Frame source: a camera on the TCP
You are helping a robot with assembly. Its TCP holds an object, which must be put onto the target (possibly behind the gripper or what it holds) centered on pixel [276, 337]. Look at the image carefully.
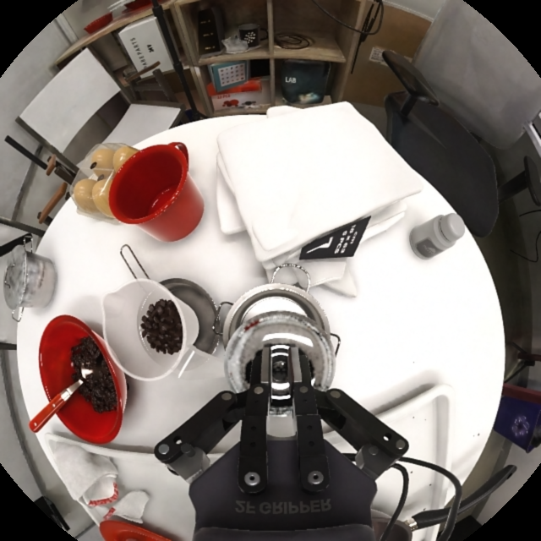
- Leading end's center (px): x=280, y=366
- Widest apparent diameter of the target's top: 108 px
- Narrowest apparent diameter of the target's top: 104 px
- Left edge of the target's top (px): x=222, y=336
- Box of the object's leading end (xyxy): [223, 310, 335, 416]
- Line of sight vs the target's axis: 7 deg
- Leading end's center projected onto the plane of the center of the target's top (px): x=279, y=362
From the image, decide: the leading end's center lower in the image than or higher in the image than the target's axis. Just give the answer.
Lower
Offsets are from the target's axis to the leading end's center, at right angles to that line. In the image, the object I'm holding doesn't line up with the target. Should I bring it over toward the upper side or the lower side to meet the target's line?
upper
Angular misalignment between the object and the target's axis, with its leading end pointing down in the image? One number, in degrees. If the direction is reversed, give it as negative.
0
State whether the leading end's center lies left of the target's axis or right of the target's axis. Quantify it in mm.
Right, 2.8 mm
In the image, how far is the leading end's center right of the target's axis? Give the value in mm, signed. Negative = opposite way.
2.8
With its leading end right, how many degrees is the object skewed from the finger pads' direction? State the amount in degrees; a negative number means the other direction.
0
